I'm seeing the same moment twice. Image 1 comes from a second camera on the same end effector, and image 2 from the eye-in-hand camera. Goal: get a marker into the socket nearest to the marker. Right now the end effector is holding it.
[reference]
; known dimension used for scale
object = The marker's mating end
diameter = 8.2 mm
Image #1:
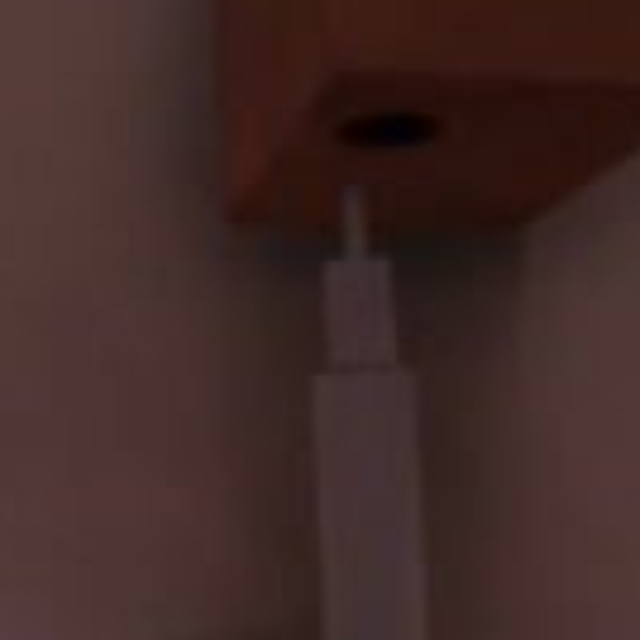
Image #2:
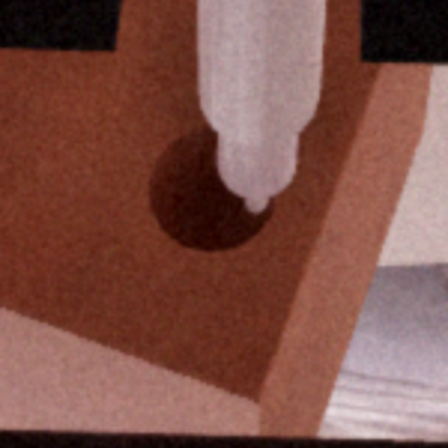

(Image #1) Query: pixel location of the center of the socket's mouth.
[389, 131]

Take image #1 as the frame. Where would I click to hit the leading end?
[353, 187]

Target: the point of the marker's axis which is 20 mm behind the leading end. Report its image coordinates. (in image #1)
[366, 424]

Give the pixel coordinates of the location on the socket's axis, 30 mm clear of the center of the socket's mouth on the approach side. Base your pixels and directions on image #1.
[411, 471]

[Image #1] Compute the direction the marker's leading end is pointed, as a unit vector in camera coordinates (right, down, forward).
[-0.05, -1.00, 0.08]

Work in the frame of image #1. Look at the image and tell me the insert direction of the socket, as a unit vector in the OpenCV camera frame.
[-0.05, -0.99, 0.16]

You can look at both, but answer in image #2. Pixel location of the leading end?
[255, 206]

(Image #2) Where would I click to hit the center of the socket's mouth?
[213, 188]

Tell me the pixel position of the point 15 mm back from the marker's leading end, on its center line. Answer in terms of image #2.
[259, 97]

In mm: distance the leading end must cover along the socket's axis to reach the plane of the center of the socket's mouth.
6 mm

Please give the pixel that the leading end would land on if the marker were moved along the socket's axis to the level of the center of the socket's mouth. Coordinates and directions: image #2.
[255, 240]

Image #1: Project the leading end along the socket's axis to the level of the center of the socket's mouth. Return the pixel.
[349, 120]

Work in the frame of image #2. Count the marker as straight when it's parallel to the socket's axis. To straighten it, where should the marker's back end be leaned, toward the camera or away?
It should be leaned toward the camera.

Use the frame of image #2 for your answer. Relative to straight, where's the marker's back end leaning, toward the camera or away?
It's leaning away from the camera.

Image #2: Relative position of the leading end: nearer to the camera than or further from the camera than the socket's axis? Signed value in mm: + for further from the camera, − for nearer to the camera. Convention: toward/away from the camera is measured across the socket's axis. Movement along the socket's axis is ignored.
-4

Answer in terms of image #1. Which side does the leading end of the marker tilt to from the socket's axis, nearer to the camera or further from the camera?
nearer
